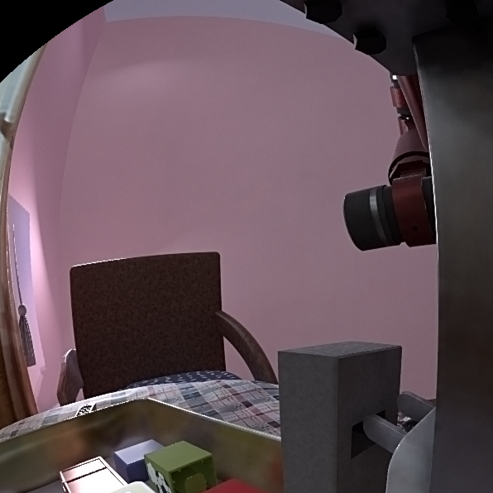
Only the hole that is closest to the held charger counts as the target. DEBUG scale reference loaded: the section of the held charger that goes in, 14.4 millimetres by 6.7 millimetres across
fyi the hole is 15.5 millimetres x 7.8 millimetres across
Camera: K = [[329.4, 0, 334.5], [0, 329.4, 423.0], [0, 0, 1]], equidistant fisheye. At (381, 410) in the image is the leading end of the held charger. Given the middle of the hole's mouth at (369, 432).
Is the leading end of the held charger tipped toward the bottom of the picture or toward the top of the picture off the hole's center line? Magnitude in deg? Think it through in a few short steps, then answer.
Leading end at (381, 410)
10 mm back along its center line: (418, 428)
If it were straight, that would be at (421, 418)
The difference has a component of 9.8 px toward the bottom of the picture
At about 4.61 px/mm, that's 9.8 / 4.61 = 2.1 mm
Its tail end leans asin(2.1 / 10) = 12° that way, so its leading end points toward the top of the picture
Answer: 12° up
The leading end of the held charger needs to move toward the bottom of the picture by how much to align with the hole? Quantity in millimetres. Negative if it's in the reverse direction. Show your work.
Leading end at (381, 410), hole at (369, 432)
Gap along the axis ≈ 2.0 mm
Pushed straight in, it lands at (373, 408)
Its miss has a component of 24.8 px toward the top of the picture
Scale that way ≈ 4.28 px/mm
Offset = 24.8 / 4.28 = 5.8 mm
Answer: 5.8
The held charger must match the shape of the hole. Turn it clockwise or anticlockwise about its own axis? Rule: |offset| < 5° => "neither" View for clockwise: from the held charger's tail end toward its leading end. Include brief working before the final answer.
Across its leading end, its midline runs from (380, 419) to (382, 400)
Matched to the hole, that would run from (379, 420) to (384, 399)
So it's rolled about 16° anticlockwise
Answer: clockwise
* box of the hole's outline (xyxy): [350, 409, 385, 459]
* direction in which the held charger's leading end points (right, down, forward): [-0.73, -0.41, 0.55]
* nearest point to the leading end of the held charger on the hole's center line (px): (376, 434)
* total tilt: 12°
